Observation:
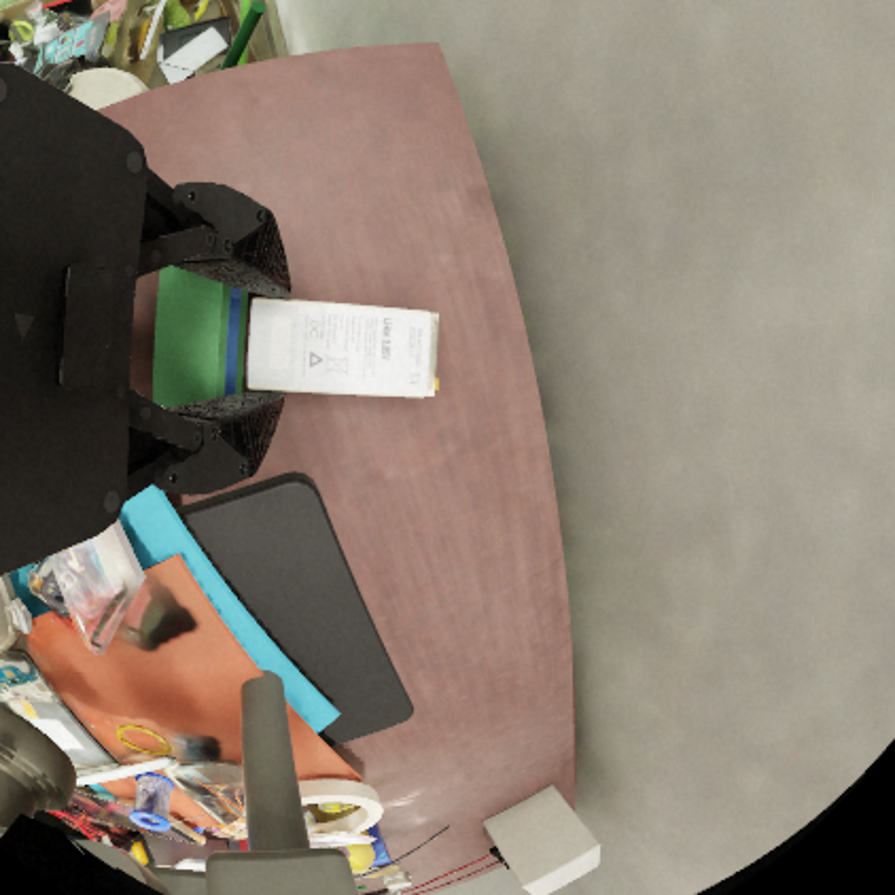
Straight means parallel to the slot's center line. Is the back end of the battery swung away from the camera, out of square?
Yes

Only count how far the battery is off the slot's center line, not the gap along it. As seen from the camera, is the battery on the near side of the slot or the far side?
far

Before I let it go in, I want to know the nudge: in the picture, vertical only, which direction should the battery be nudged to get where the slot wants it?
Down

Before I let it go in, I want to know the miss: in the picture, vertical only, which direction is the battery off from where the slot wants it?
Up
